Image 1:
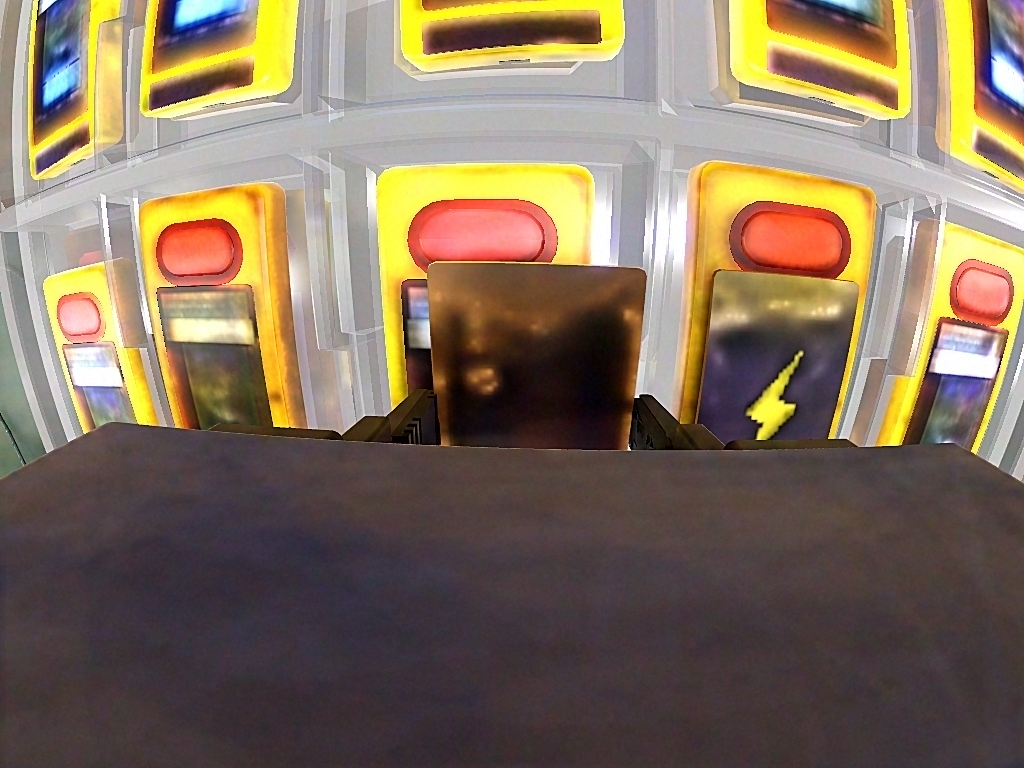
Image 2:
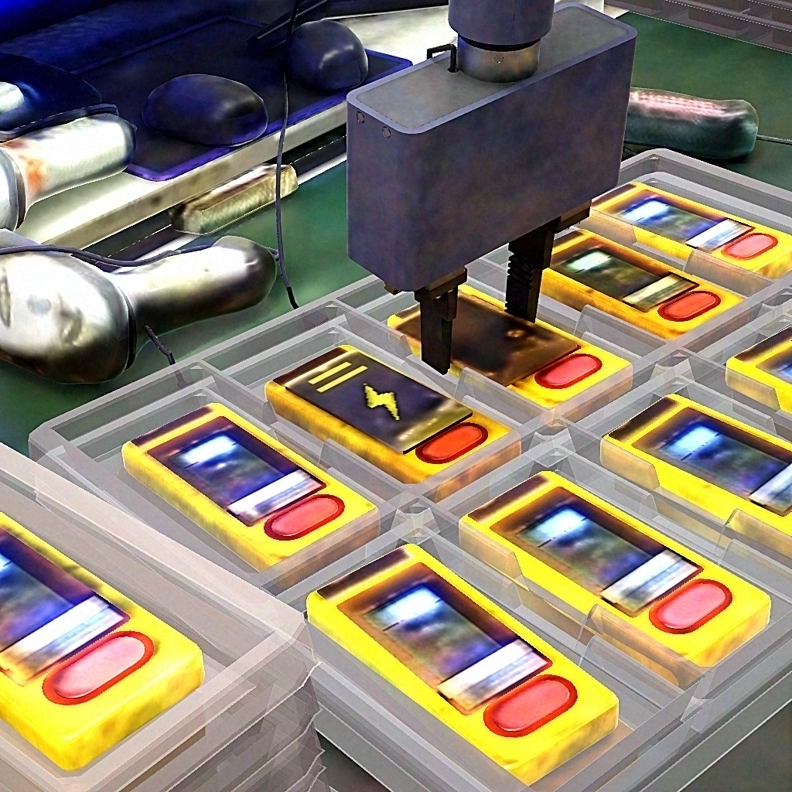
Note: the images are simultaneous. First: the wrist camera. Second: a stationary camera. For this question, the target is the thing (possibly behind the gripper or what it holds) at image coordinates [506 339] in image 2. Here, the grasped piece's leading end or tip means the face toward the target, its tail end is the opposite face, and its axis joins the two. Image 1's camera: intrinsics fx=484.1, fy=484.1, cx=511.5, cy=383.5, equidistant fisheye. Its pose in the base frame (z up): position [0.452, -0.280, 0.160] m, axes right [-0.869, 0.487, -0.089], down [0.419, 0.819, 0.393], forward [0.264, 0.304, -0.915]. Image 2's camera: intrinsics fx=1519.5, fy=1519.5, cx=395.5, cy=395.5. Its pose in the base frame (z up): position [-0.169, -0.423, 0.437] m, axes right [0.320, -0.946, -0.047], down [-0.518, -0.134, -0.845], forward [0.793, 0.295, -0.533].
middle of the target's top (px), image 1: (482, 395)
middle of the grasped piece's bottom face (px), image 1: (533, 417)
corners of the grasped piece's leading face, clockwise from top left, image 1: (428, 261), (646, 267), (612, 536), (447, 528)
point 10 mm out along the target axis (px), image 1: (477, 411)
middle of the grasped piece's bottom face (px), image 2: (480, 338)
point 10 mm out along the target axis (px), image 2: (505, 323)
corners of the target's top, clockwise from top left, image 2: (383, 317), (461, 280), (636, 363), (558, 407)
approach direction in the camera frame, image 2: [0.05, 0.84, 0.53]
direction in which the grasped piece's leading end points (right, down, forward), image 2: [0.07, 0.85, 0.53]
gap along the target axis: 5.3 mm
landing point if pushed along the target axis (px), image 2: (480, 347)
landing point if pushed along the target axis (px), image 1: (534, 409)
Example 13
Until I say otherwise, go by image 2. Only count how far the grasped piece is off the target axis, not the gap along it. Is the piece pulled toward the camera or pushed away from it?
pulled
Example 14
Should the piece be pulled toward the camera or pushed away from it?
pushed
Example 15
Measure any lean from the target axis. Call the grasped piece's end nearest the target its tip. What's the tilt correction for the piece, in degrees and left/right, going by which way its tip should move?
2° left
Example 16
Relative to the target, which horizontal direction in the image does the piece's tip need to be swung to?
Left
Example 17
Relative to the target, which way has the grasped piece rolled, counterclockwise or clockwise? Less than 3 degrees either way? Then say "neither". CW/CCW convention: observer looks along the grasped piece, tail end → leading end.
neither
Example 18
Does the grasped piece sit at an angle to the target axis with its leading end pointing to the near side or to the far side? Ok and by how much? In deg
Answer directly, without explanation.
0 degrees
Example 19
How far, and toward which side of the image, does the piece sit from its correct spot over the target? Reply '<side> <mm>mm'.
left 13.3mm
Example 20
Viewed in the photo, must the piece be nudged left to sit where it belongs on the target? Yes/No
No
